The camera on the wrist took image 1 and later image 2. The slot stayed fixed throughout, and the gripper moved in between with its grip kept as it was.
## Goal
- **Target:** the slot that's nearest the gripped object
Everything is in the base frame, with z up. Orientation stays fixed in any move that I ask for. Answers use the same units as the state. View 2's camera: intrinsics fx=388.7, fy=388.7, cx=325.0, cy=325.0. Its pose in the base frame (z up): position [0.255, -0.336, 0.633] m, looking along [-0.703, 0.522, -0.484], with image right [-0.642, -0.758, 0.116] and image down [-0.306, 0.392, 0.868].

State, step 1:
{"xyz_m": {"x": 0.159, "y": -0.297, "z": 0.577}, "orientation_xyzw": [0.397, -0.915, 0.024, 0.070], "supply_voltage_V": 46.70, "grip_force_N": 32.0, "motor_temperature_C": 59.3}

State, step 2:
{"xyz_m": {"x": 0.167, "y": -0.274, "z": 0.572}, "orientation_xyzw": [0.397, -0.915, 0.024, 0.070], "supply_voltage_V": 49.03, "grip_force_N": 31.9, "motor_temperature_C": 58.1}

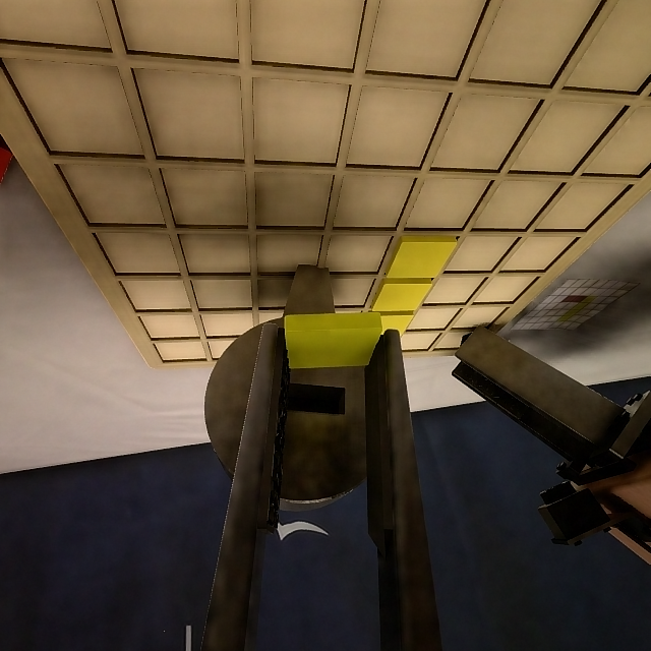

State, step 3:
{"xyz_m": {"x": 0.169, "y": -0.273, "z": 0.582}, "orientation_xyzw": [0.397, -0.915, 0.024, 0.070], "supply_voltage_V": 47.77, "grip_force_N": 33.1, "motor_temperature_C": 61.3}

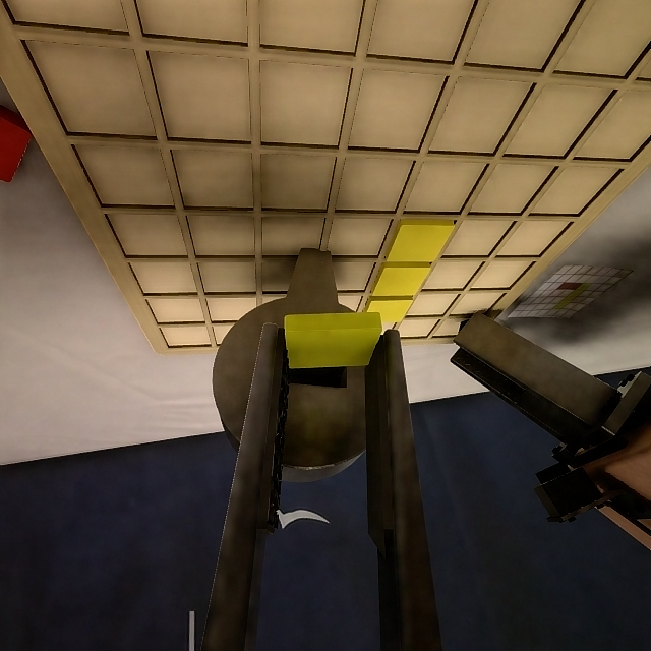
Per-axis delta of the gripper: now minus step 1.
{"x": 0.010, "y": 0.024, "z": 0.005}
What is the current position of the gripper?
{"x": 0.169, "y": -0.273, "z": 0.582}
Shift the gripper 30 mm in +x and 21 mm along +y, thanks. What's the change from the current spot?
{"x": 0.030, "y": 0.021, "z": 0.000}
